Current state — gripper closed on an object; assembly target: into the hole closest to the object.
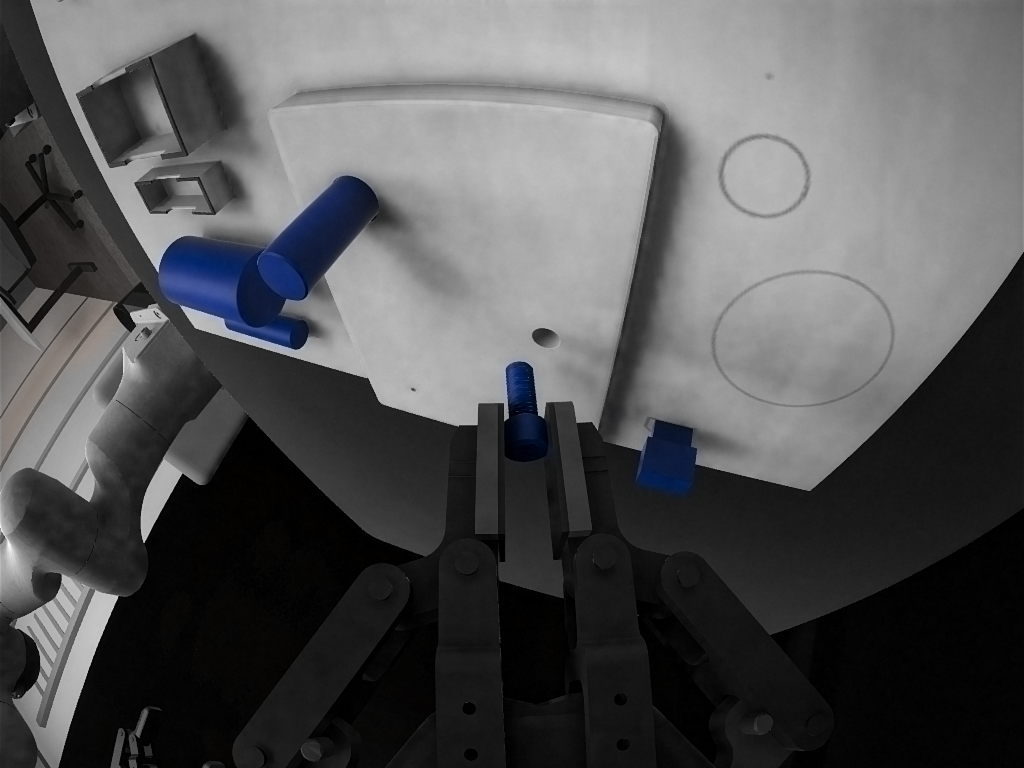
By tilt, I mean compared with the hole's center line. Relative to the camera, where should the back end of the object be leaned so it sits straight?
Away from the camera
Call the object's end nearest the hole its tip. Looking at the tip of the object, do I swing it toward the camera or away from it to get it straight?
Toward
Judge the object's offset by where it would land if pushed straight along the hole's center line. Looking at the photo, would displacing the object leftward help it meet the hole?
No
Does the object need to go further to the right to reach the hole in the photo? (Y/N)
Y
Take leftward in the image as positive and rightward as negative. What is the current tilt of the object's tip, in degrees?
21°
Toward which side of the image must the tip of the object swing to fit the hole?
Right
